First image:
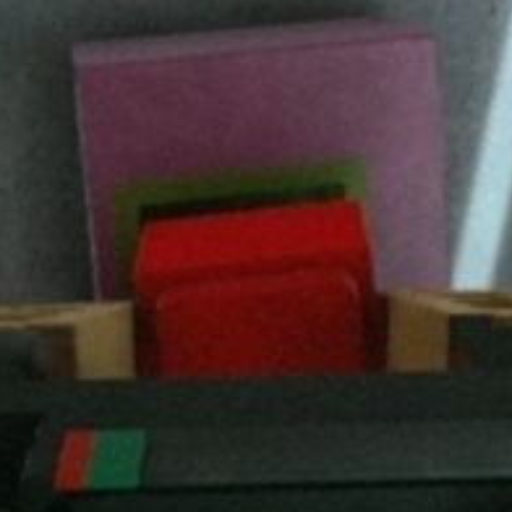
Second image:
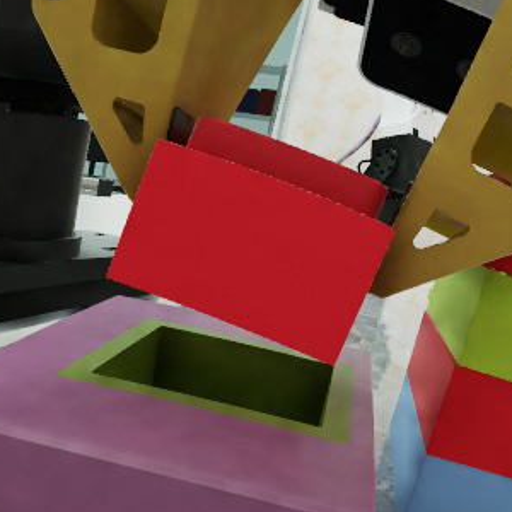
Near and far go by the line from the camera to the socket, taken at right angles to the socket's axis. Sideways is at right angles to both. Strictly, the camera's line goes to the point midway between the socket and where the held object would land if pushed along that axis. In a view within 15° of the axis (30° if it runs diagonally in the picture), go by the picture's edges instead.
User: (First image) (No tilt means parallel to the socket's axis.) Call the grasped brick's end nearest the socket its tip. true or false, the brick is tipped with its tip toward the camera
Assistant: true

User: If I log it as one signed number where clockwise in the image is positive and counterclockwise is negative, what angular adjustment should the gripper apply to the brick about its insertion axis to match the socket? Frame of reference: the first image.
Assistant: 3°

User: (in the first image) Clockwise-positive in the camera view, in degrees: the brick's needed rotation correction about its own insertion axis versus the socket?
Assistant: 3°

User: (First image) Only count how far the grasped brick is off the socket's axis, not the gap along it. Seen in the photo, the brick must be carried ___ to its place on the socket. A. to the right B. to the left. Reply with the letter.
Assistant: B

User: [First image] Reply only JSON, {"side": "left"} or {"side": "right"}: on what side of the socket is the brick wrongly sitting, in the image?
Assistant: {"side": "right"}

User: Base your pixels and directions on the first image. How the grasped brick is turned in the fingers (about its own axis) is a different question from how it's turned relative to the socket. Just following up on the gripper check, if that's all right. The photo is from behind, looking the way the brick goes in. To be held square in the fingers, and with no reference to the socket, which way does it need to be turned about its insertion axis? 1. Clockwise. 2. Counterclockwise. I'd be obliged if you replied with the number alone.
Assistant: 1

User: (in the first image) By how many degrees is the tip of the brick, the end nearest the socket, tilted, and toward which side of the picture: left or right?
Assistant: 11° to the right

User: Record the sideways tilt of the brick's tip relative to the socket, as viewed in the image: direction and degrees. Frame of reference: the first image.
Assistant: Right, 11°

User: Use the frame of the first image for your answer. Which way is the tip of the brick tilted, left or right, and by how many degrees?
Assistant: Right, 11 degrees
